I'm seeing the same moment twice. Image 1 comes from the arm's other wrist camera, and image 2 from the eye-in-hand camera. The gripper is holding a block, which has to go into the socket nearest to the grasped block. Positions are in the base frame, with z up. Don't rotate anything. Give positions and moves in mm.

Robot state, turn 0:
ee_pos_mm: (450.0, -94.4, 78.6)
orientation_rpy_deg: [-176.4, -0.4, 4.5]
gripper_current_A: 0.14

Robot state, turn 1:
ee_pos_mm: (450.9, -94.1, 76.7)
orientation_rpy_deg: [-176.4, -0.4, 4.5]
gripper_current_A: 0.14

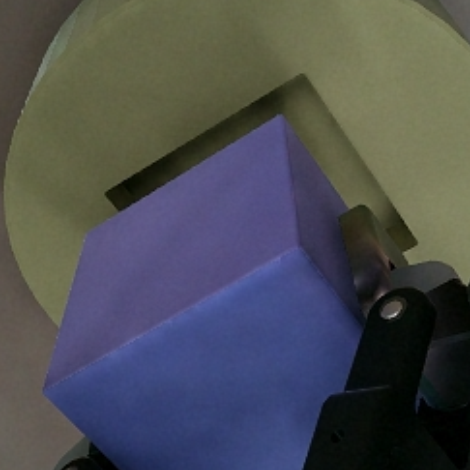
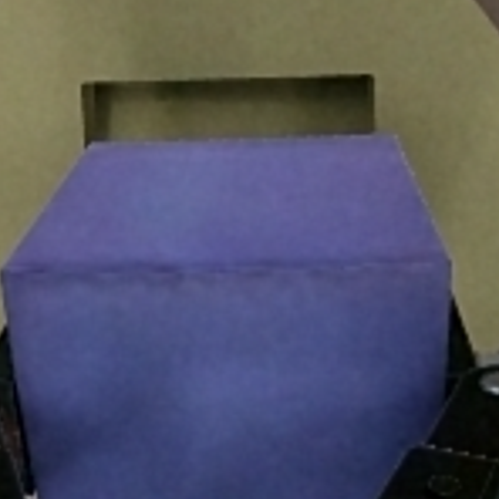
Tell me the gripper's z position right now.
76.7 mm
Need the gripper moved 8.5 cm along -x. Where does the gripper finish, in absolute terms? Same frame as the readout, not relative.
(365.9, -94.1, 76.7)
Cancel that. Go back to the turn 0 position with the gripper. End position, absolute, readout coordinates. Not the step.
(450.0, -94.4, 78.6)
